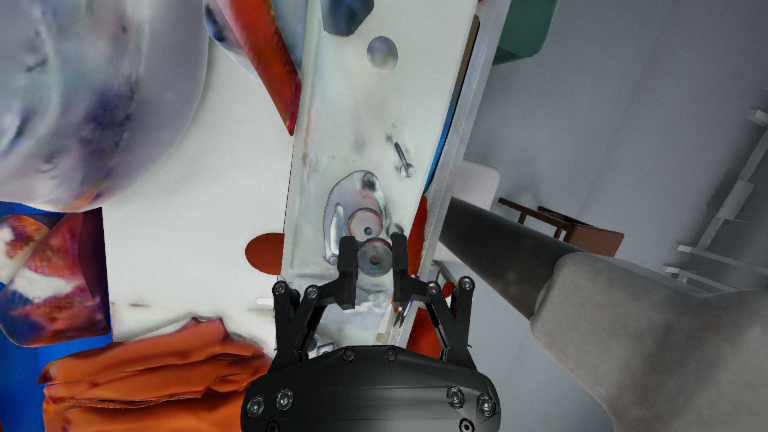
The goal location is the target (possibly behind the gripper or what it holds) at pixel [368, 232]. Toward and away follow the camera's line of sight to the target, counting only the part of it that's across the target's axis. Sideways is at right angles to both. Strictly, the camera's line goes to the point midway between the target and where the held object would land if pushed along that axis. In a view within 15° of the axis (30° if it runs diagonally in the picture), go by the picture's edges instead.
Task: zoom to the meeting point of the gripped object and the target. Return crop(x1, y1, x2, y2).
crop(330, 190, 430, 290)
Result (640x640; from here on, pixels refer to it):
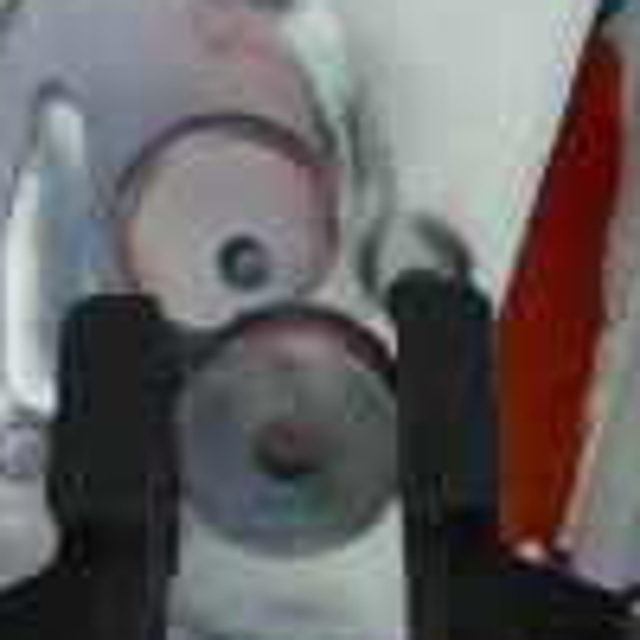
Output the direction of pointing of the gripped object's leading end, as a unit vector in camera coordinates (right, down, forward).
[0.03, -0.22, 0.97]
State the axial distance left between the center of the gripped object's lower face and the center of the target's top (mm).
30
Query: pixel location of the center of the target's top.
(246, 271)
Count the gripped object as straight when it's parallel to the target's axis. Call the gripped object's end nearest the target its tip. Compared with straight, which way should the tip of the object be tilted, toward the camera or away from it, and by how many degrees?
Toward the camera, 9°
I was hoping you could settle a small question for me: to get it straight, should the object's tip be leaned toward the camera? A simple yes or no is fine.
Yes
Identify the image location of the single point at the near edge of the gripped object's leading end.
(254, 306)
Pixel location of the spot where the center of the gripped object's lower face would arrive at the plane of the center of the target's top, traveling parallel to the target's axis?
(244, 290)
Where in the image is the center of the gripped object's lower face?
(295, 411)
